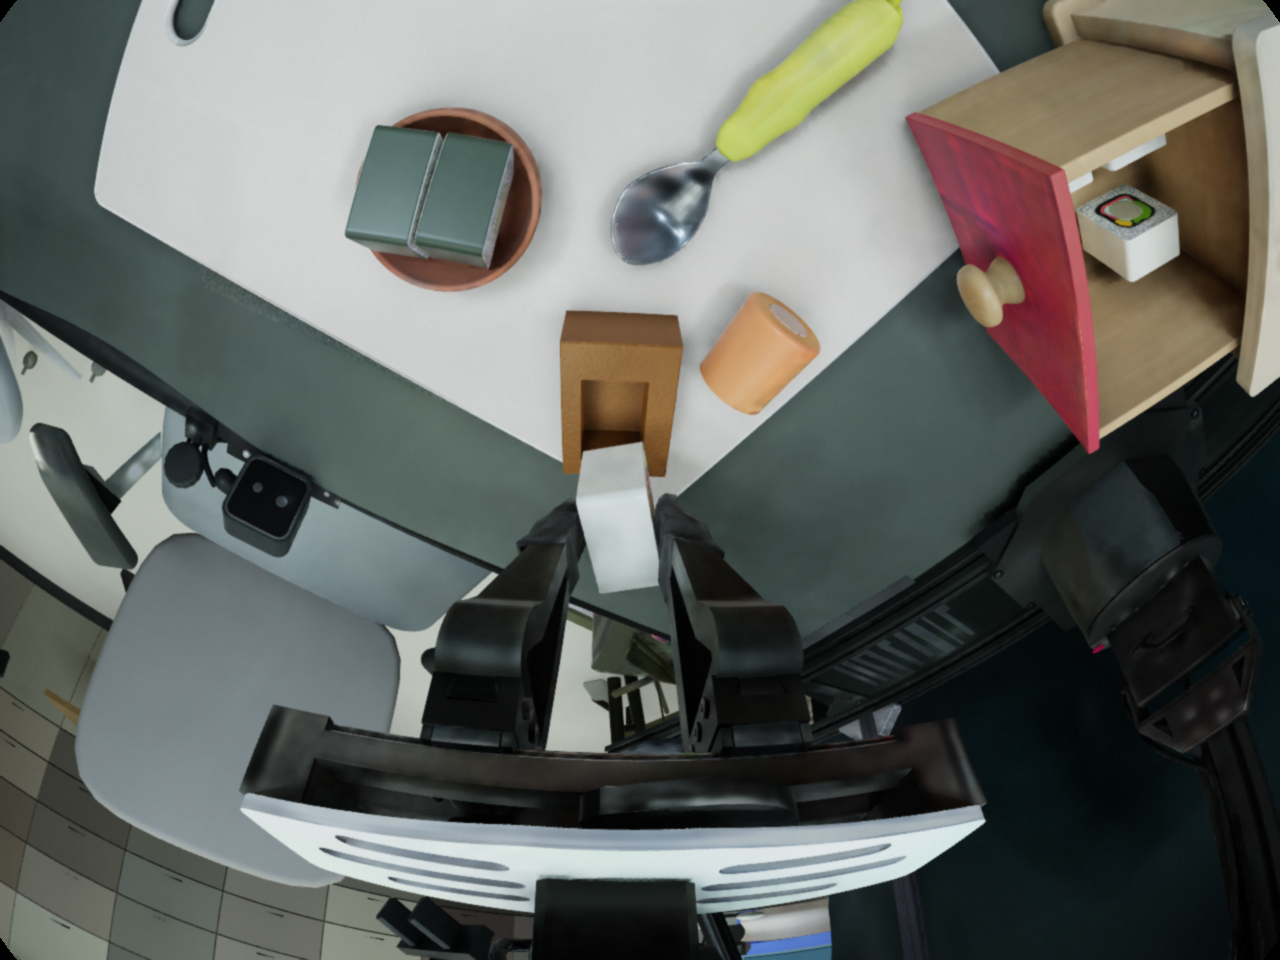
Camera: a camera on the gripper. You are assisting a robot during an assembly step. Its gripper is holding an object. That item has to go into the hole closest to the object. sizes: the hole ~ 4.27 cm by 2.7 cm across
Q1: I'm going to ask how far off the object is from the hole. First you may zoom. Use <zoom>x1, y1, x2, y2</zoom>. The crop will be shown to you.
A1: <zoom>520, 310, 850, 640</zoom>
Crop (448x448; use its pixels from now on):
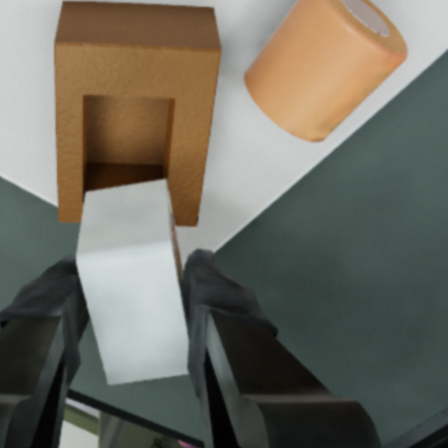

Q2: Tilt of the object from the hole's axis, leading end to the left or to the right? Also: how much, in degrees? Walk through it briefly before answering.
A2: Leading end at (138, 242)
30 mm back along its center line: (138, 304)
If it were straight, that would be at (138, 330)
The difference has a component of 0.3 px to the left
At about 4.21 px/mm, that's 0.3 / 4.21 = 0.1 mm
Its rear end leans asin(0.1 / 30) = 0° that way
So: 0°

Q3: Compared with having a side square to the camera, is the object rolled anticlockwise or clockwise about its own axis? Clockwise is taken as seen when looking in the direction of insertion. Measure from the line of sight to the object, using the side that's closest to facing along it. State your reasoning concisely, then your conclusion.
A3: Across its leading end, its midline runs from (100, 248) to (177, 236)
Square to the camera, that would run from (99, 242) to (177, 242)
So it's rolled about 10° anticlockwise
So: Anticlockwise

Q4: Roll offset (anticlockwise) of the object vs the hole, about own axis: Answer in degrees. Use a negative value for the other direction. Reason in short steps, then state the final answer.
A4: Across its leading end, its midline runs from (100, 248) to (177, 236)
Matched to the hole, that would run from (99, 241) to (177, 244)
So it's rolled about 13° anticlockwise
So: +13

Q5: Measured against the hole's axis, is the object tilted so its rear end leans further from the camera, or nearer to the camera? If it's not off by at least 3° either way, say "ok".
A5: Nearer

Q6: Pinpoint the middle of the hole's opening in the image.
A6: (126, 154)

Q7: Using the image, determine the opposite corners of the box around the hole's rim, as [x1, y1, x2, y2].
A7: [82, 94, 175, 207]

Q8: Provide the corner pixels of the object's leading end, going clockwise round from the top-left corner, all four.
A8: (86, 189), (166, 176), (186, 292), (113, 303)

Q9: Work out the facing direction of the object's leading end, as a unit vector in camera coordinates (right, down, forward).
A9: [-0.03, -0.47, 0.88]

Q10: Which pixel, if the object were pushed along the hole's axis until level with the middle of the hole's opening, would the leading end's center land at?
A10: (138, 156)

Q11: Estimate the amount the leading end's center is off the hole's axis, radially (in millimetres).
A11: 3.8
